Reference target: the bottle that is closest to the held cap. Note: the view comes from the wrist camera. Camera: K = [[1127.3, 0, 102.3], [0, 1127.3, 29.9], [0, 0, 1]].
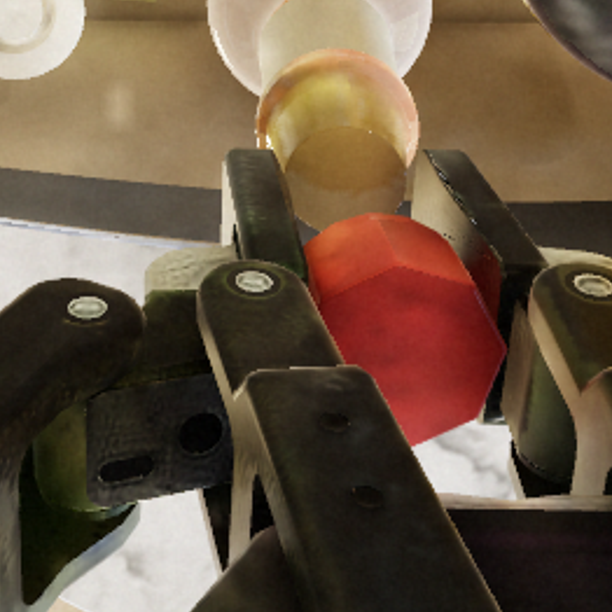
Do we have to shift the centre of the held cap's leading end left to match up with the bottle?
Yes
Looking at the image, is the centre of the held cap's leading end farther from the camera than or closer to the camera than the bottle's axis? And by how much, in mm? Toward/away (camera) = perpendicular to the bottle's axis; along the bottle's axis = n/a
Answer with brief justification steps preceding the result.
Leading end at (374, 298), bottle at (344, 182)
Gap along the axis ≈ 25.5 mm
Pushed straight on, it lands at (358, 204)
Its miss has a component of 23.4 px farther from the camera
Scale that way ≈ 6.04 px/mm
Offset = 23.4 / 6.04 = 3.9 mm
Final answer: Farther, 3.9 mm
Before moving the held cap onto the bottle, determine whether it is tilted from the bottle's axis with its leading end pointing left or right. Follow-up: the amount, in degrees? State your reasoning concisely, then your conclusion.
Leading end at (374, 298)
10 mm back along its center line: (393, 338)
If it were straight, that would be at (382, 344)
The difference has a component of 11.3 px right
At about 8.54 px/mm, that's 11.3 / 8.54 = 1.3 mm
Its back end leans asin(1.3 / 10) = 7° that way, so its leading end points left
Final answer: Left, 7°
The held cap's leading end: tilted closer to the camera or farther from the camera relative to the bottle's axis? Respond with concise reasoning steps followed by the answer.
Leading end at (374, 298)
10 mm back along its center line: (393, 338)
If it were straight, that would be at (382, 344)
The difference has a component of 3.7 px closer to the camera
At about 7.18 px/mm, that's 3.7 / 7.18 = 0.5 mm
Its back end leans asin(0.5 / 10) = 3° that way, so its leading end points farther from the camera
Final answer: Farther
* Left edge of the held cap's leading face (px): (283, 314)
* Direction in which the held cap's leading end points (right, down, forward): [0.01, -0.26, 0.97]
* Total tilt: 8°
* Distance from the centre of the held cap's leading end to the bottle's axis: 4.2 mm
